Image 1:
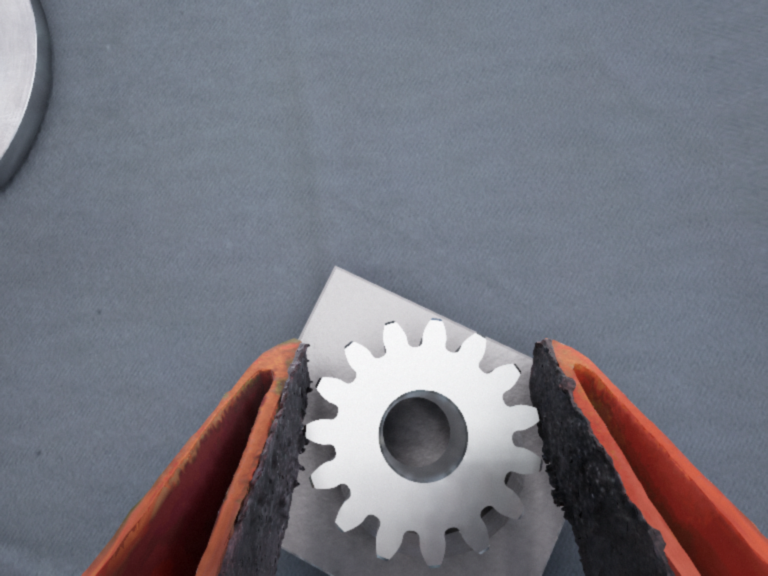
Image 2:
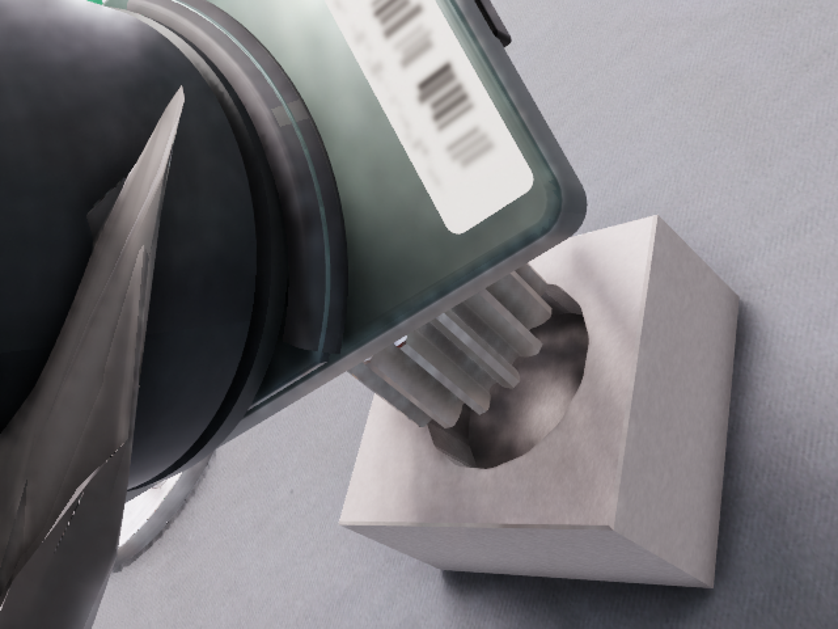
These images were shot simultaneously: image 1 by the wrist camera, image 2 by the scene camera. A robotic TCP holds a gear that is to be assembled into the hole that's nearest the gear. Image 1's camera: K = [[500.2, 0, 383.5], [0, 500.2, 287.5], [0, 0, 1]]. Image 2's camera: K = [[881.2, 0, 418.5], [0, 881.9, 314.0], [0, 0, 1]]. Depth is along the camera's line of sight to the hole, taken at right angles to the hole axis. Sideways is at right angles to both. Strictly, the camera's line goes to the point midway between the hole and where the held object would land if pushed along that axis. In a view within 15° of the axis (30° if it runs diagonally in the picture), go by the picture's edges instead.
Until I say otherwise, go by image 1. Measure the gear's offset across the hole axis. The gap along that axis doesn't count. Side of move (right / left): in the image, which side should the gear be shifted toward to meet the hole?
Right

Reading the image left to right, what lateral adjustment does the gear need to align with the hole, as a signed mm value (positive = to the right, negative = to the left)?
+3 mm

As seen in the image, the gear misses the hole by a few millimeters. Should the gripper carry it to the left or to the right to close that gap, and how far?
To the right, 3 mm

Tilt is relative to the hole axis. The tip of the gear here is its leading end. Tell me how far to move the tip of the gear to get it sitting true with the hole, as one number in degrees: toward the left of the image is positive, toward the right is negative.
-3°

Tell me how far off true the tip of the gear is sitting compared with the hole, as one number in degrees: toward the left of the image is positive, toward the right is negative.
3°

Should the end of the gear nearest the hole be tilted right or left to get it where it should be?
right

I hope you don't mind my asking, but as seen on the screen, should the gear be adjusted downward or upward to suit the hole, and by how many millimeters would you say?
Downward, 7 mm

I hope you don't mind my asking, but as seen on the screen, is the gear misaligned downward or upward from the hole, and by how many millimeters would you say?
Upward, 7 mm

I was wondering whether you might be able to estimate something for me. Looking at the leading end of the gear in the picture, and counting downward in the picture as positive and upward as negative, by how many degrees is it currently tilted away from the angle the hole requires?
+6°
